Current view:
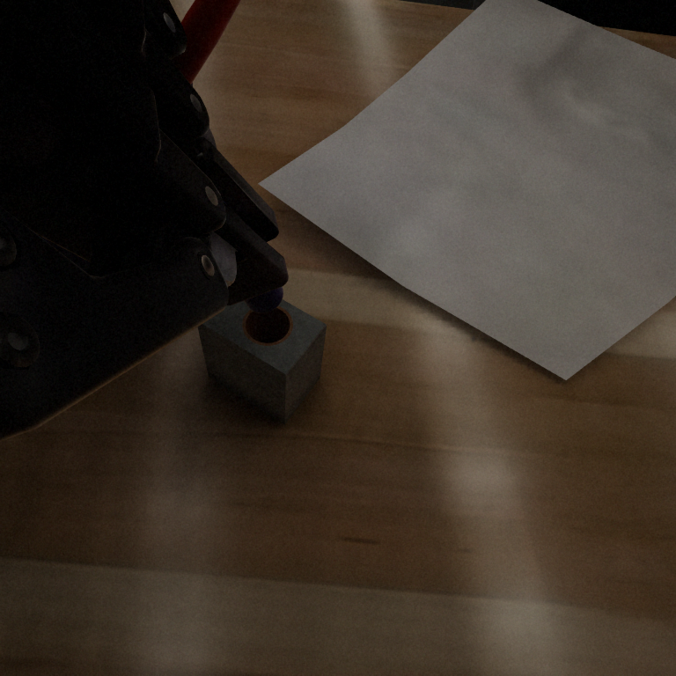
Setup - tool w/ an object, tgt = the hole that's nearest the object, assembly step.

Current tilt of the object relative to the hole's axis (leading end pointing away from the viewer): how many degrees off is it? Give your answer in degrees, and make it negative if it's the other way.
10
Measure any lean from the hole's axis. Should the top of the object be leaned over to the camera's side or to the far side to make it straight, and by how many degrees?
To the far side, 10 degrees.
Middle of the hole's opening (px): (267, 324)
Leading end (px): (265, 295)
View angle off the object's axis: 32°
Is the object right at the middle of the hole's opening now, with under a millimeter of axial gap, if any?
No
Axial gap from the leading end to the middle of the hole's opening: 15.8 mm
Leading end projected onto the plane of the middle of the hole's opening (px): (266, 324)
